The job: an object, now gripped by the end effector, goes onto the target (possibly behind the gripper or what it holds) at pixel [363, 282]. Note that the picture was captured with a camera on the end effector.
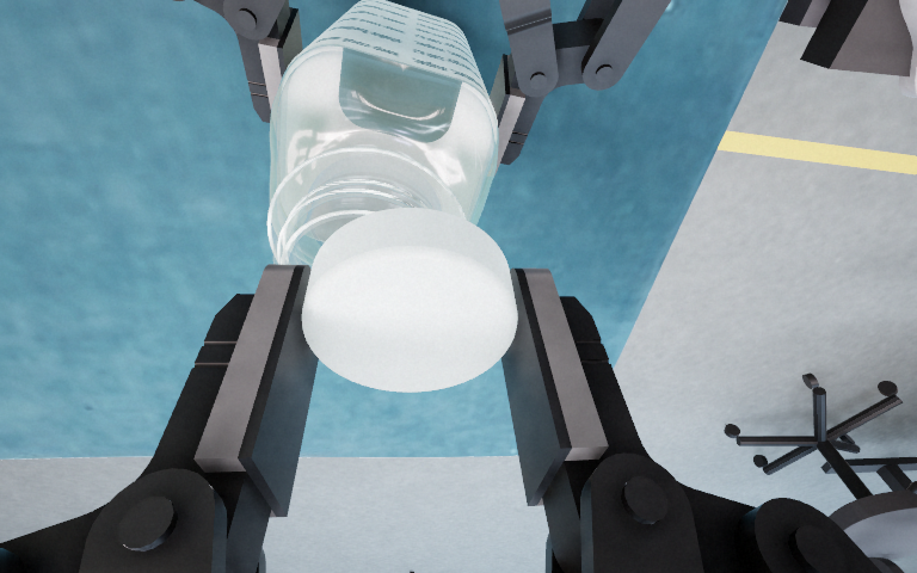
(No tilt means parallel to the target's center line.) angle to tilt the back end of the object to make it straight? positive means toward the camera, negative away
+4.8°
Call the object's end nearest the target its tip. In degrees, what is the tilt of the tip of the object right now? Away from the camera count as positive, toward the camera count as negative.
-4.8°
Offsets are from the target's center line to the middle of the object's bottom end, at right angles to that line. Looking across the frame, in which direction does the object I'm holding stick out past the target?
To the right.
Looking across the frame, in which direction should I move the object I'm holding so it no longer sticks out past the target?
To the left.
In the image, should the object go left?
Yes
